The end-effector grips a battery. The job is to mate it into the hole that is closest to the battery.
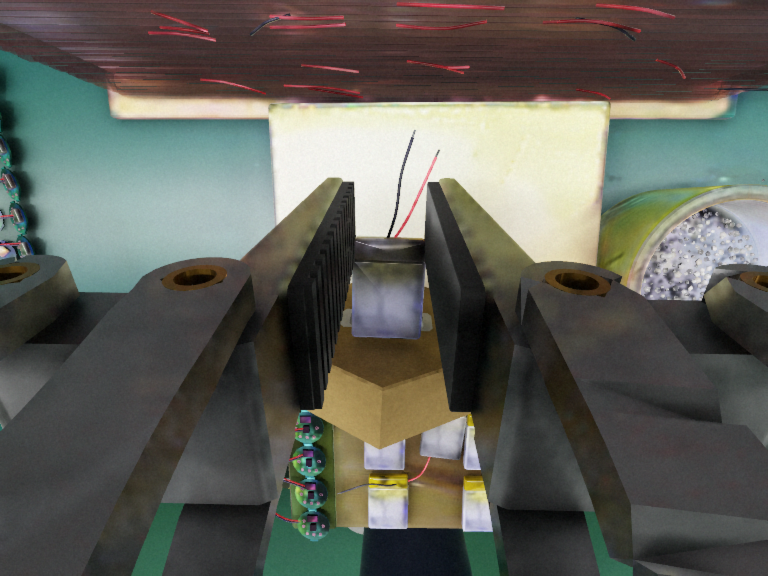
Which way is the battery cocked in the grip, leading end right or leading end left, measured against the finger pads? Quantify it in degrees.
2° left

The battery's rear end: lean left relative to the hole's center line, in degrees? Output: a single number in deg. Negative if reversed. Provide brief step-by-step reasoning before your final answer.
Leading end at (386,335)
50 mm back along its center line: (393,156)
If it were straight, that would be at (395,159)
The difference has a component of 1.8 px left
At about 4.08 px/mm, that's 1.8 / 4.08 = 0.4 mm
Its rear end leans asin(0.4 / 50) = 0° that way
=> 0

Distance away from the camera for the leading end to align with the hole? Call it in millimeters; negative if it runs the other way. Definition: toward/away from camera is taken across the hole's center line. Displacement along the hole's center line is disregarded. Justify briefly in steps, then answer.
Leading end at (386,335), hole at (386,319)
Gap along the axis ≈ 1.7 mm
Pushed straight in, it lands at (385,340)
Its miss has a component of 20.7 px closer to the camera
Scale that way ≈ 1.8 px/mm
Offset = 20.7 / 1.8 = 11.5 mm
=> 11.5

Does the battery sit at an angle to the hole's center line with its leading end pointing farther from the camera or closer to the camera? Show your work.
If it were straight, the battery would be seen about 56° from end-on
It's seen about 64° from end-on
Its rear end leans 64 - 56 = 8° farther from the camera, so its leading end points closer to the camera
=> closer

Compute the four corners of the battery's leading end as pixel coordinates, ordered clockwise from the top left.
(352,330), (419,332), (420,340), (351,338)

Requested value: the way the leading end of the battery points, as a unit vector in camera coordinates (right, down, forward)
[-0.04, 0.94, 0.33]

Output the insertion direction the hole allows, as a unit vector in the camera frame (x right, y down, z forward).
[-0.04, 0.88, 0.46]
